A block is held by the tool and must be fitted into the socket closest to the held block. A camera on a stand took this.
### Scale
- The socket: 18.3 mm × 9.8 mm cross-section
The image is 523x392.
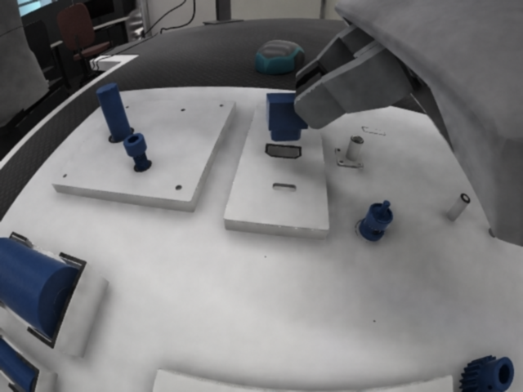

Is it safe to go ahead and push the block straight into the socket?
No. Roll the block 14° clockwise, as seen from its tail end. Then guide it straight in.
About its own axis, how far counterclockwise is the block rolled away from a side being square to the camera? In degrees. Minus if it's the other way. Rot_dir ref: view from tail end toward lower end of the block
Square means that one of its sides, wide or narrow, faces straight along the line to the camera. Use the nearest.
13
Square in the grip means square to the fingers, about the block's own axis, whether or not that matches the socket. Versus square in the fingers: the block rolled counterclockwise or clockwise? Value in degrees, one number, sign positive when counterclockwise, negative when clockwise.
14
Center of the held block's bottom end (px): (285, 137)
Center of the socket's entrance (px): (283, 151)
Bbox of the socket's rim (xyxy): [267, 145, 299, 157]
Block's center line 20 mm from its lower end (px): (287, 105)
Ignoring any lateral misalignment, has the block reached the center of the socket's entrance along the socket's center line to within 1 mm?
No
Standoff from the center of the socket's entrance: 9.7 mm
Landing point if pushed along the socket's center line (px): (284, 150)
